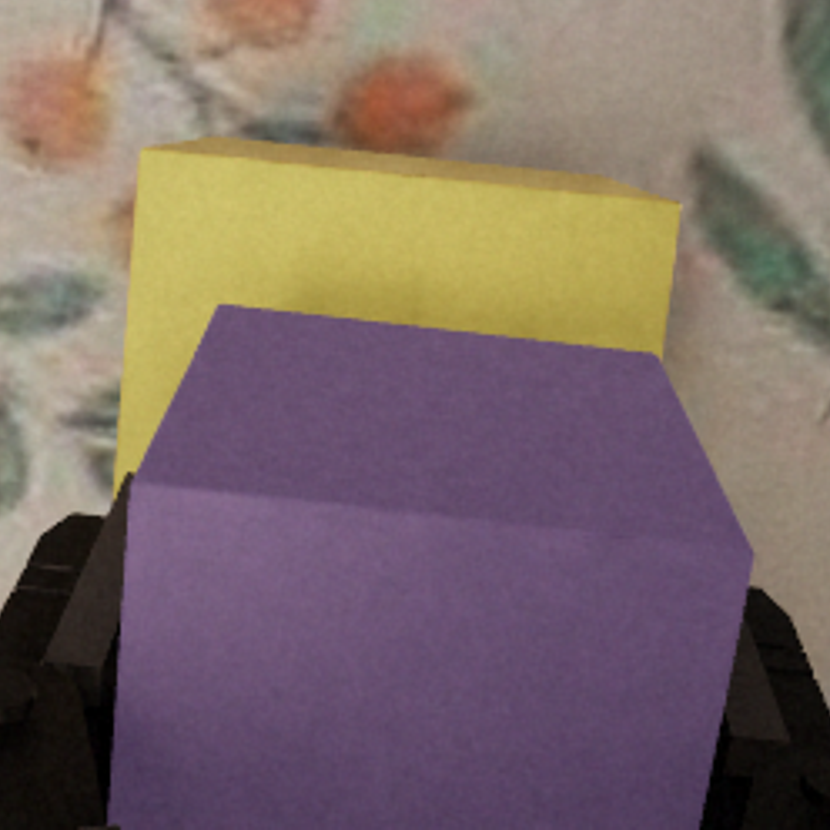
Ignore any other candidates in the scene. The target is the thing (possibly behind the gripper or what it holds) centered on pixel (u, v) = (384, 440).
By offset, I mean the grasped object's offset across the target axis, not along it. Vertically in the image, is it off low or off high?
Low
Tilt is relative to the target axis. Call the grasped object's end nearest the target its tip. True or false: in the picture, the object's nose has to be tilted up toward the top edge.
False
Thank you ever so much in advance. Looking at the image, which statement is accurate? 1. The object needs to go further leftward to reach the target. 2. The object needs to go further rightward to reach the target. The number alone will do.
1
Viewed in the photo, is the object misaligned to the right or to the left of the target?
Right
